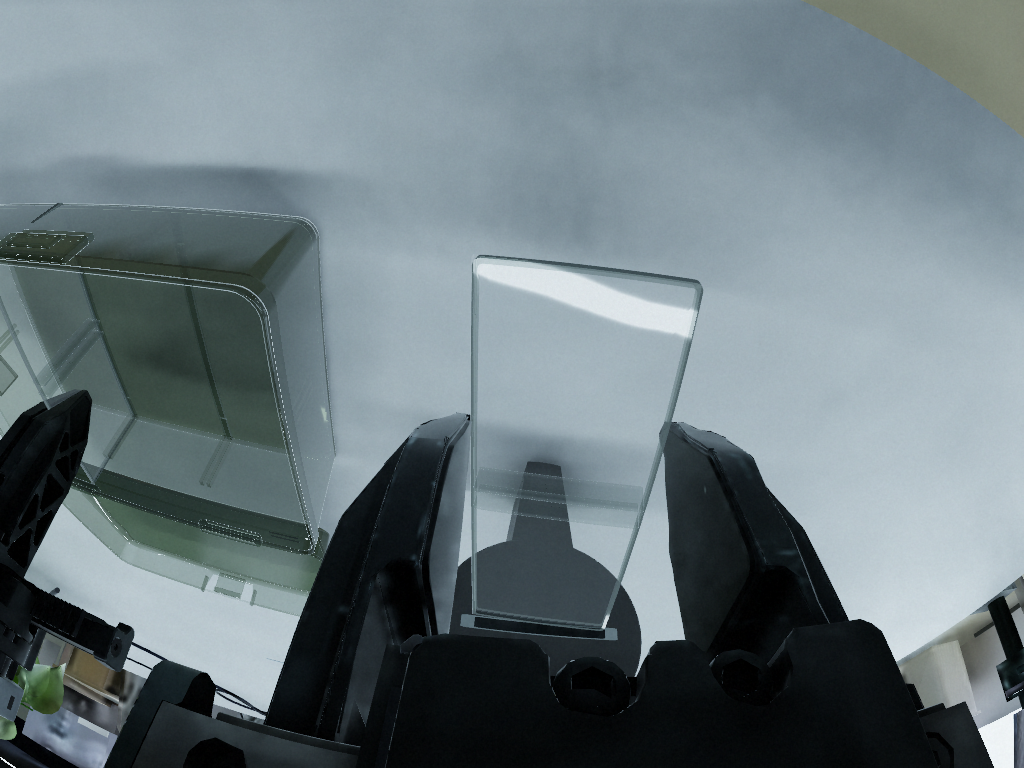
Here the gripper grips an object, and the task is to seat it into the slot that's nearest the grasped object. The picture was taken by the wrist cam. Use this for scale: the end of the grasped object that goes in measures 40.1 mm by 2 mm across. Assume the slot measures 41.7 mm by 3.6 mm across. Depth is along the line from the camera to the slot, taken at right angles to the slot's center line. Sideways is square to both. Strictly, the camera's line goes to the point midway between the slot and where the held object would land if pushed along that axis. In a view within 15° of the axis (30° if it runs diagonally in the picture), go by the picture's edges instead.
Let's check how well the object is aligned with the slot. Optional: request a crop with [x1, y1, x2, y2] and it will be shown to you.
[320, 168, 920, 768]
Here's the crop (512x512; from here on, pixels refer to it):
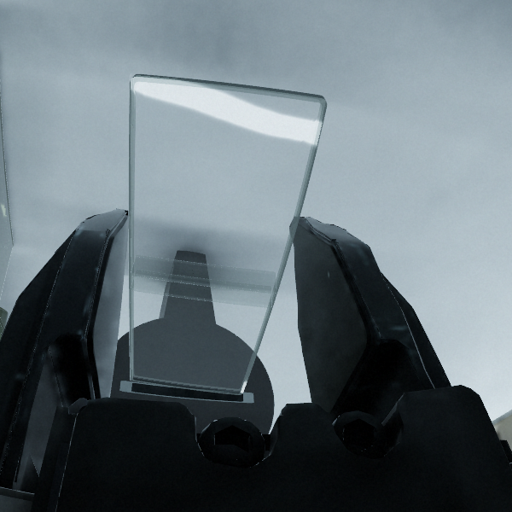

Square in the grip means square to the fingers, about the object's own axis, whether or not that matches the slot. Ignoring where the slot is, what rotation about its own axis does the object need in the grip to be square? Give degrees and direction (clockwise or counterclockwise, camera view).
5° counterclockwise

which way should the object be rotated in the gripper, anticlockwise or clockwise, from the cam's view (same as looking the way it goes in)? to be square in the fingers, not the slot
anticlockwise

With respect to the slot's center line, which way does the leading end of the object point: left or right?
right

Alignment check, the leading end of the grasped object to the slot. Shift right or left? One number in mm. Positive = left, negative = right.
-2.0

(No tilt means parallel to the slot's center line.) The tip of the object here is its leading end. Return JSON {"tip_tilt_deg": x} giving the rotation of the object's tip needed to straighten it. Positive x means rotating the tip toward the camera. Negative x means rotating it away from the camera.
{"tip_tilt_deg": -4}

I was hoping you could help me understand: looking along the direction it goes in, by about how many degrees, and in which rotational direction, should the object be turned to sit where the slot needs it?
7° counterclockwise

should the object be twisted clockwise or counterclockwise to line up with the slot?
counterclockwise

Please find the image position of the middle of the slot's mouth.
(188, 393)

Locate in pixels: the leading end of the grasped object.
(186, 386)

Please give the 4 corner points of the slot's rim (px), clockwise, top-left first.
(132, 382), (243, 393), (243, 401), (131, 391)

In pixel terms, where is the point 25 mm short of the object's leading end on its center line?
(193, 346)

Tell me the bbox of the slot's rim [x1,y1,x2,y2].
[131, 382, 243, 401]

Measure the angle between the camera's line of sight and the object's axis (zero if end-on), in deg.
31

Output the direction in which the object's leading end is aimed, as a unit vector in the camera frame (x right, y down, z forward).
[-0.05, 0.84, 0.54]

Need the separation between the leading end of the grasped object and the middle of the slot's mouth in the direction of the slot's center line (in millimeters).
5.1

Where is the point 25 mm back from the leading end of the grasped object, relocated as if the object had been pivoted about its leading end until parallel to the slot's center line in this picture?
(203, 358)

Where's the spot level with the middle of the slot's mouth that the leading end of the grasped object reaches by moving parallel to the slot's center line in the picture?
(183, 391)
